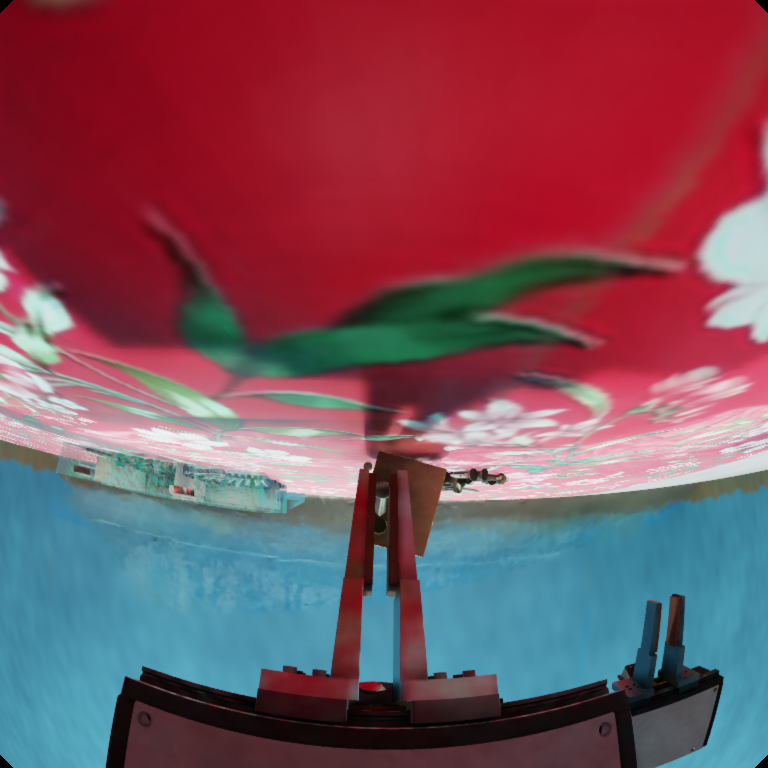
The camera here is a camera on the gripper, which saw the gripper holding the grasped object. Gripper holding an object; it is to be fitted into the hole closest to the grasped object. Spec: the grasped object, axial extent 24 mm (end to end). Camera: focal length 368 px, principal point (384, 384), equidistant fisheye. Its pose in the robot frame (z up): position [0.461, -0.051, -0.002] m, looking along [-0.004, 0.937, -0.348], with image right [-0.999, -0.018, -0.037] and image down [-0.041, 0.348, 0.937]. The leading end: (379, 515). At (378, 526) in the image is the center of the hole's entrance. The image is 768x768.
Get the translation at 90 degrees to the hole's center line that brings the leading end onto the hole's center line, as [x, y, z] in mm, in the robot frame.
[0.2, 0.0, 4.8]

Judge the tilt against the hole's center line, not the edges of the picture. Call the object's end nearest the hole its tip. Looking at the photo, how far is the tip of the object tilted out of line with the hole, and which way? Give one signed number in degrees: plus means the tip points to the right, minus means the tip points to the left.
-2°

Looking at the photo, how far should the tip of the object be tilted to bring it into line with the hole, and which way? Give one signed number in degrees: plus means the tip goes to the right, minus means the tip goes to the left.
2°

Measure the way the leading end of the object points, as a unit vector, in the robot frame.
[0.02, 0.89, 0.45]

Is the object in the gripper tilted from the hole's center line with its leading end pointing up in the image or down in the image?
Down

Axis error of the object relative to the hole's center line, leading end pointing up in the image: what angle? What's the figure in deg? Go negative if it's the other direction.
-26

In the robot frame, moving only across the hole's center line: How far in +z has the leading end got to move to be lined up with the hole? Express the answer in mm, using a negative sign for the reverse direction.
4.8

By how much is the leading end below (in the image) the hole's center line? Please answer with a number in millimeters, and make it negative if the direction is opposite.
-4.8

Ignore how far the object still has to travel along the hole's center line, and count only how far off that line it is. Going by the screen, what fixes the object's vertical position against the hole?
Bring it lower

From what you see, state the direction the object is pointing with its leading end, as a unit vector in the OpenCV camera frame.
[-0.05, 0.73, 0.68]

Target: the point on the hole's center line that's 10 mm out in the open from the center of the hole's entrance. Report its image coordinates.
(378, 527)

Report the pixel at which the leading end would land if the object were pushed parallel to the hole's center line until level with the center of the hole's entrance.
(379, 515)

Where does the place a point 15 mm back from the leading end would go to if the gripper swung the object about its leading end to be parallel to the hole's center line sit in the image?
(379, 515)
